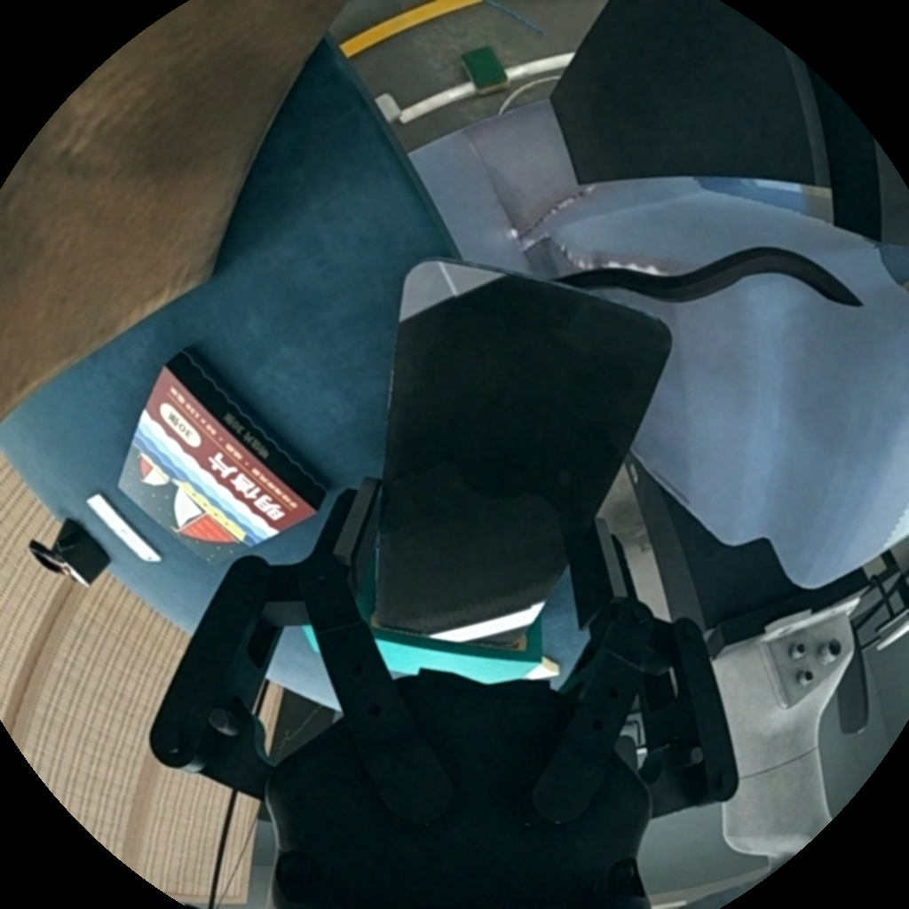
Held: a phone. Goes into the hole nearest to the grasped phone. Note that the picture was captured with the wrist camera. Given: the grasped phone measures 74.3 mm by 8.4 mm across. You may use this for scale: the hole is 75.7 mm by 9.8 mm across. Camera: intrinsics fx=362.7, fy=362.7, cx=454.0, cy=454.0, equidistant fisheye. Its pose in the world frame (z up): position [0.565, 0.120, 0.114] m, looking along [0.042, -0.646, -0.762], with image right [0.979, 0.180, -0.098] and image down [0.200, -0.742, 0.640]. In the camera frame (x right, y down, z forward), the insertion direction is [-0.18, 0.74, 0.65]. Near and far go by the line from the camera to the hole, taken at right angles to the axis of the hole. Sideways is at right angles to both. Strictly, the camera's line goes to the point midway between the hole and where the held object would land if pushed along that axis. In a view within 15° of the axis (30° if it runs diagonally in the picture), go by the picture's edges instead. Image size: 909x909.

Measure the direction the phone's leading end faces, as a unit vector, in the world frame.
[0.01, -0.99, 0.13]

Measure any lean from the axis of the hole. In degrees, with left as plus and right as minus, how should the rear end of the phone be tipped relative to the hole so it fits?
-3°

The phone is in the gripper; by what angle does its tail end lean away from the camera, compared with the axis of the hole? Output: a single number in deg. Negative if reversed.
+7

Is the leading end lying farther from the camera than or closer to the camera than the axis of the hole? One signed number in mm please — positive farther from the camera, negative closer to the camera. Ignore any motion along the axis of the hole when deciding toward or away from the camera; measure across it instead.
-2.6

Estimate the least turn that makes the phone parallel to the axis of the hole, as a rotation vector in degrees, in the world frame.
[7, 0, -1]

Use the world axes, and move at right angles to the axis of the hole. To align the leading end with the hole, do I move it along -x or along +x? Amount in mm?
2.1 mm +x
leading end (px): (446, 633)
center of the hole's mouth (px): (450, 632)
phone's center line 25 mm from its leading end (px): (455, 609)
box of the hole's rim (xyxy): [376, 610, 519, 649]
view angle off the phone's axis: 29°
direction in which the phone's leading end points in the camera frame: [-0.18, 0.82, 0.54]
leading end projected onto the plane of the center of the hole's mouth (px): (445, 635)
